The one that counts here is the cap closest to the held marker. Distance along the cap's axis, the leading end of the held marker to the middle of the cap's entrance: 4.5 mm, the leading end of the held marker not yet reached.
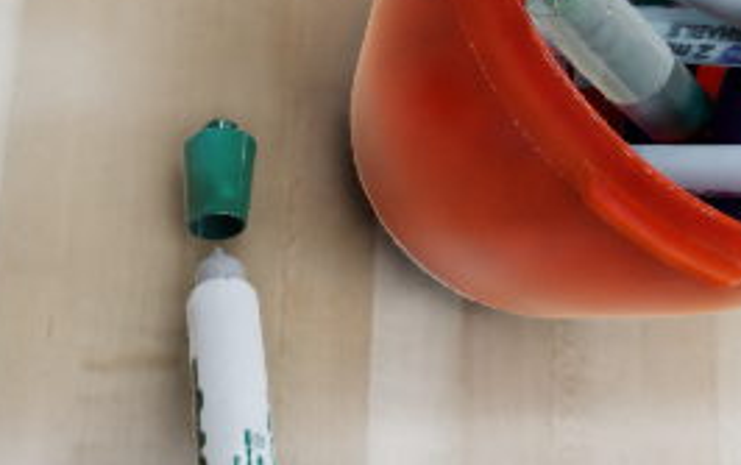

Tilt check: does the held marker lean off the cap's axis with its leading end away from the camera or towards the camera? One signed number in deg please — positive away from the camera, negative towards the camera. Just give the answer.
14
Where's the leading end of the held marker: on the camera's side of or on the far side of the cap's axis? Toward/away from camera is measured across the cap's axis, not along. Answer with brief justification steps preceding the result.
Leading end at x=217, y=247, cap at x=216, y=227
Gap along the axis ≈ 4.5 mm
Pushed straight in, it lands at x=217, y=231
Its miss has a component of 4.3 px away from the camera
Scale that way ≈ 1.79 px/mm
Offset = 4.3 / 1.79 = 2.4 mm
=> Far side
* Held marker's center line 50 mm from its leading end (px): x=232, y=420
